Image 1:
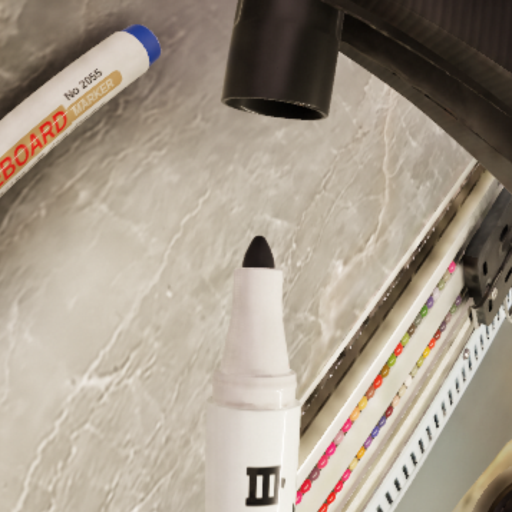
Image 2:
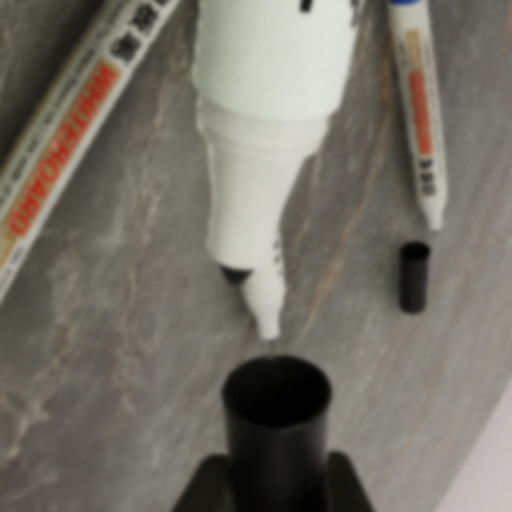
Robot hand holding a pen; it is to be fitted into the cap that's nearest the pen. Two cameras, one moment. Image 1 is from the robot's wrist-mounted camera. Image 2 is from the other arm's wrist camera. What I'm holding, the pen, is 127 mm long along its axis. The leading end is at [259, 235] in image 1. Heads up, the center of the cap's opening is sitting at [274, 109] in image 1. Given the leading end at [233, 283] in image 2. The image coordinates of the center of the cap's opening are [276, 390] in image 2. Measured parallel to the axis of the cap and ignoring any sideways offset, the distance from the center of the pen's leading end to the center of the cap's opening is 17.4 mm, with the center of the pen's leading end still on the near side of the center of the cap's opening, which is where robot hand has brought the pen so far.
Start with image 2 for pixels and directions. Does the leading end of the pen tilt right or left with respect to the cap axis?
left

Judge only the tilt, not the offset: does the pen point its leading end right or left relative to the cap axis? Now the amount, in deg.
10° left

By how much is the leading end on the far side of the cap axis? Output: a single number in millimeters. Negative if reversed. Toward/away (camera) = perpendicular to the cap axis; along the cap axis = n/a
-1

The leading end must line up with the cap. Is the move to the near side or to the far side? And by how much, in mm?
1 mm to the far side

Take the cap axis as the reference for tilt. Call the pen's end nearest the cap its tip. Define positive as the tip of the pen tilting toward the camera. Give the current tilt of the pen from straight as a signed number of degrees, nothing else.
-7

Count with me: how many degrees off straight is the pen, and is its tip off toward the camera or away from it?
7 degrees, away from the camera.

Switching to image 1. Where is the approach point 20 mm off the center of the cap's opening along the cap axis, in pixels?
[251, 255]

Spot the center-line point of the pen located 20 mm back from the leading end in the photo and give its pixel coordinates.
[254, 375]

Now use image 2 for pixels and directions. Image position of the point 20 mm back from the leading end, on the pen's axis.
[260, 123]

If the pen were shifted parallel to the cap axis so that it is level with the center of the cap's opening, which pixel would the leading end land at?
[240, 394]

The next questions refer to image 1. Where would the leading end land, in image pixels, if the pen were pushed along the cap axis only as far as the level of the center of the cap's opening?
[278, 115]
